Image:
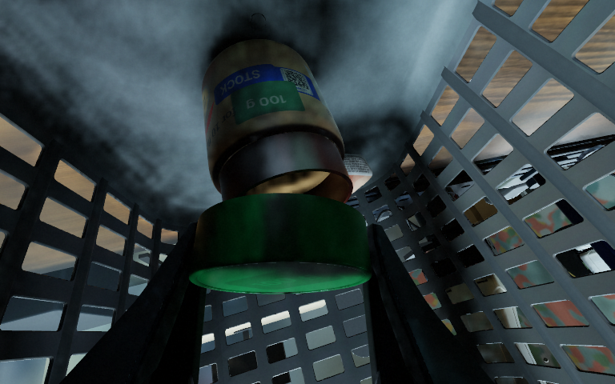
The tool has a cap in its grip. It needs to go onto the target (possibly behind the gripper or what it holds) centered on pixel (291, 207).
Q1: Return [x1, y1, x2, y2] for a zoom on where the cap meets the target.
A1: [110, 40, 410, 340]
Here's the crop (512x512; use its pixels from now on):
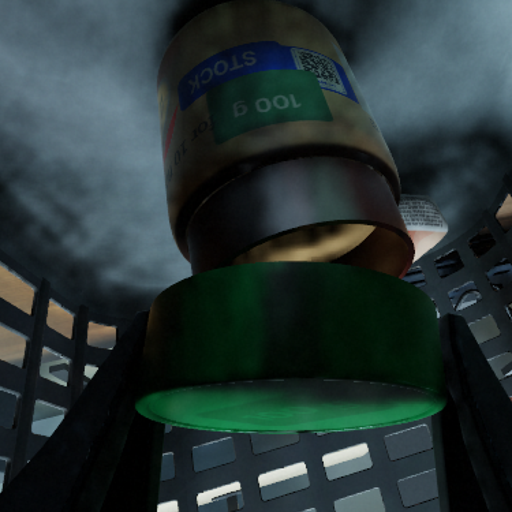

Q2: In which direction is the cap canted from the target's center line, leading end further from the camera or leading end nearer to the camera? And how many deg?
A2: 1° further

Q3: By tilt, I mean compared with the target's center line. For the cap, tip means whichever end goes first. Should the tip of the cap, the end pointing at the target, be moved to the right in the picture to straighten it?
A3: No

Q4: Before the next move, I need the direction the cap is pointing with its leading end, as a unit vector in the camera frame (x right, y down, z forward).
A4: [-0.03, -0.87, 0.48]

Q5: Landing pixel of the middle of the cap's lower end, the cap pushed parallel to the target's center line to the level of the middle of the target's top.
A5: (286, 284)

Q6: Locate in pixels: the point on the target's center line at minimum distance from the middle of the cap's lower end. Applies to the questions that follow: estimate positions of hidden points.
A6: (321, 326)

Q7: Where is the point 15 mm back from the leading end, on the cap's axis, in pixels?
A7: (296, 388)

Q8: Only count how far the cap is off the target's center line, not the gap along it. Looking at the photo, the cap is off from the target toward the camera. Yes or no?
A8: Yes

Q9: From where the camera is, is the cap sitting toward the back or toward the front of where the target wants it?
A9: front

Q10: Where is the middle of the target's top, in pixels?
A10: (310, 286)

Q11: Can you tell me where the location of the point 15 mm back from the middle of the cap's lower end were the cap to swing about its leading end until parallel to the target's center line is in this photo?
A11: (312, 386)

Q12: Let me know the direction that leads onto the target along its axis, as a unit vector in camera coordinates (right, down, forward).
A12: [-0.27, -0.84, 0.47]

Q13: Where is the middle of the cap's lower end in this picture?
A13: (297, 326)

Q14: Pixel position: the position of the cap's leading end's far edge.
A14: (309, 363)

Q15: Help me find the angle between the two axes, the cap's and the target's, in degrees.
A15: 14
